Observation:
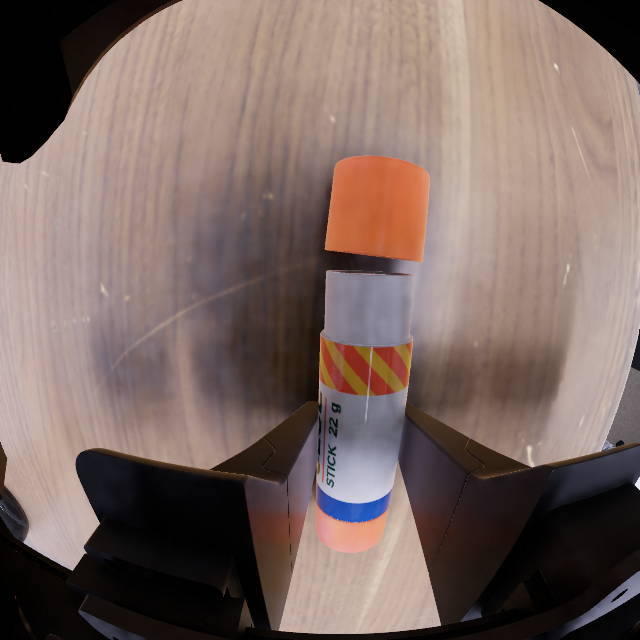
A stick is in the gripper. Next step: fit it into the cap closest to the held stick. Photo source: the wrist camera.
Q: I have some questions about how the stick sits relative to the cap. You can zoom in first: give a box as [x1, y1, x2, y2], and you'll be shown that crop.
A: [190, 220, 530, 560]
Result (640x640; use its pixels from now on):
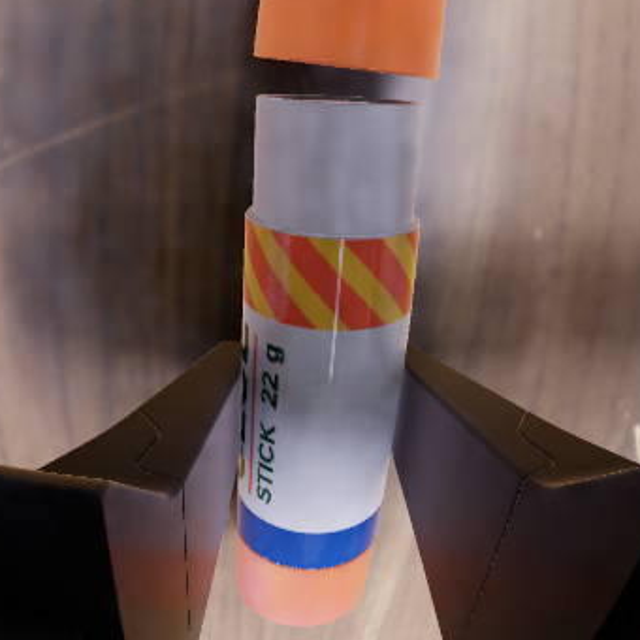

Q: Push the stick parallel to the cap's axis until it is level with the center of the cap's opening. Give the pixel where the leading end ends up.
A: (342, 66)

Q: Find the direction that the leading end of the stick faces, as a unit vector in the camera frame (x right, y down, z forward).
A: [0.03, -0.98, -0.19]

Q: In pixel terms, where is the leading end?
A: (338, 98)

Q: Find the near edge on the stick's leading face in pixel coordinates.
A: (338, 102)

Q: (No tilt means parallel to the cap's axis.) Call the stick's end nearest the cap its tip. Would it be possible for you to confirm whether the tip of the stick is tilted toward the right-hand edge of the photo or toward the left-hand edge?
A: It is tilted toward the left-hand edge.

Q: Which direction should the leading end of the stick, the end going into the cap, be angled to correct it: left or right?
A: right

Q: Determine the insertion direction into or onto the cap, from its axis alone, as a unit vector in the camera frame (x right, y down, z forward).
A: [0.11, -0.97, -0.20]

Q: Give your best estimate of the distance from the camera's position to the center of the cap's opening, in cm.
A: 9.1 cm

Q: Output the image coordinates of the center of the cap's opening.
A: (345, 66)

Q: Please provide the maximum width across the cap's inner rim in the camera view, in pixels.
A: 173

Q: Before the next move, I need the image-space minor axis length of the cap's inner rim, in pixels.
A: 3

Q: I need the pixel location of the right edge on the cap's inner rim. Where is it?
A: (430, 78)
